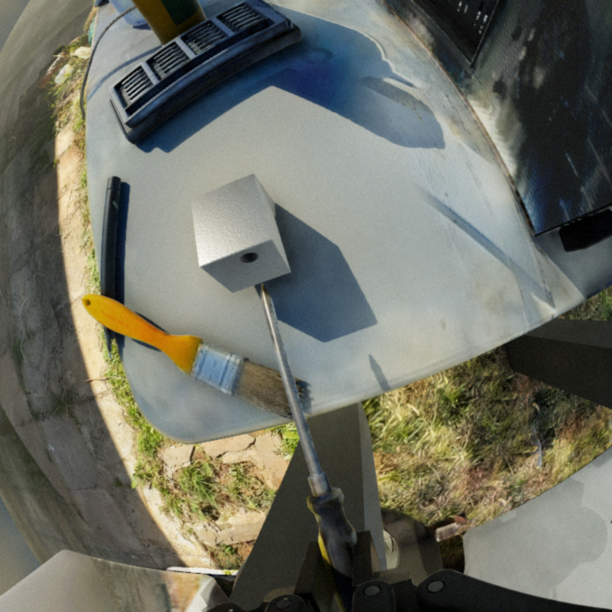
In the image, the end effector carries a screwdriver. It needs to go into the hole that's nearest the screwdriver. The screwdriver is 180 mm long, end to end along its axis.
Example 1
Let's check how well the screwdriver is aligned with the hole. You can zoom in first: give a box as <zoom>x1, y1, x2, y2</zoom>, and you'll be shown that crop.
<zoom>200, 220, 320, 340</zoom>
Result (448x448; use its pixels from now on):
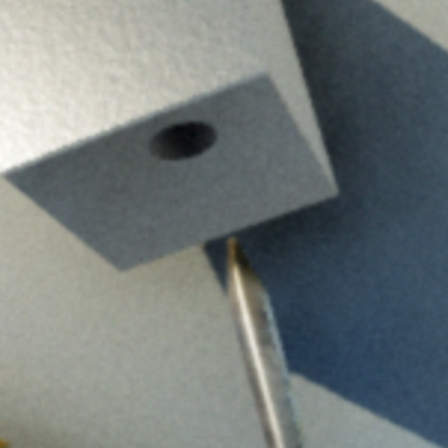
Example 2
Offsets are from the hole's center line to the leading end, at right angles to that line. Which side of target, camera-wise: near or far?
Near.
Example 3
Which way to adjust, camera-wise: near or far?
Far.
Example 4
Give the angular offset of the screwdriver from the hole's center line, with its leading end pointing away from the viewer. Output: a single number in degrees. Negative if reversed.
-1
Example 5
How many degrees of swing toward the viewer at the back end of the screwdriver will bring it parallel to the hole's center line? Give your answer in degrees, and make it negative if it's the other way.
+1
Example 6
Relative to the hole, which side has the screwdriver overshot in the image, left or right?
Right
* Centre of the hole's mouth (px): (182, 141)
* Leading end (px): (232, 239)
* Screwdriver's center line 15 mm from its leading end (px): (261, 355)
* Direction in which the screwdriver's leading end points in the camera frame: [-0.27, -0.92, 0.30]
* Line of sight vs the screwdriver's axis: 67 deg
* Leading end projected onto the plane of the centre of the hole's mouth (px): (203, 124)
